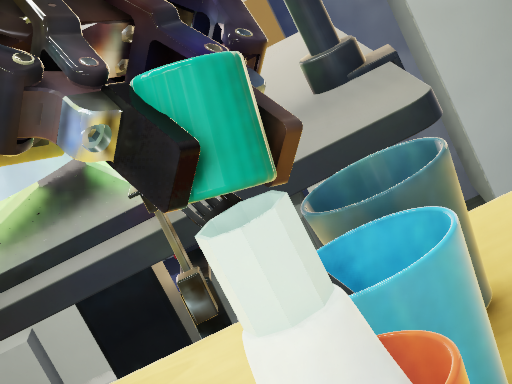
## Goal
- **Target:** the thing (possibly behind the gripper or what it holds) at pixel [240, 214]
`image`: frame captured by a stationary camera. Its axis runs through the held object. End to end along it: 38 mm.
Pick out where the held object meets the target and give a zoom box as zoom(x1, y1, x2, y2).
zoom(50, 0, 340, 290)
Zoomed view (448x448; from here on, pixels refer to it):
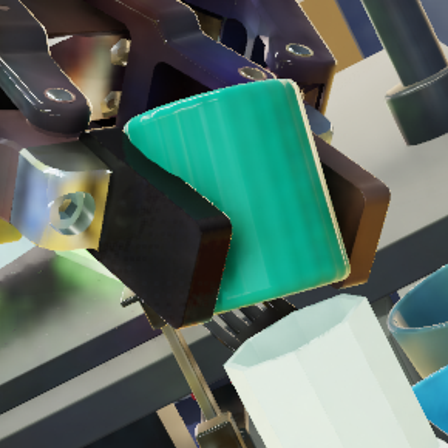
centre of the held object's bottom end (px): [262, 301]
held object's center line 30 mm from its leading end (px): [220, 144]

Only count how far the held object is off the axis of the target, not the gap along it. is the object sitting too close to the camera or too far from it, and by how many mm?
too far from the camera, 2.1 mm

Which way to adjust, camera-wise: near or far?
Near.
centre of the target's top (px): [294, 331]

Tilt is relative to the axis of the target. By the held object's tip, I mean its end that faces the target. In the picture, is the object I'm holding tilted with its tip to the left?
Yes
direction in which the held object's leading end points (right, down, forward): [0.26, 0.97, 0.02]
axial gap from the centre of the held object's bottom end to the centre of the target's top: 7.3 mm

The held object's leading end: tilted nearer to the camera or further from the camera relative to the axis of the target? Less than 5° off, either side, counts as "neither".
nearer

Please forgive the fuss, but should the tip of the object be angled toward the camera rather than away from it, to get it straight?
No
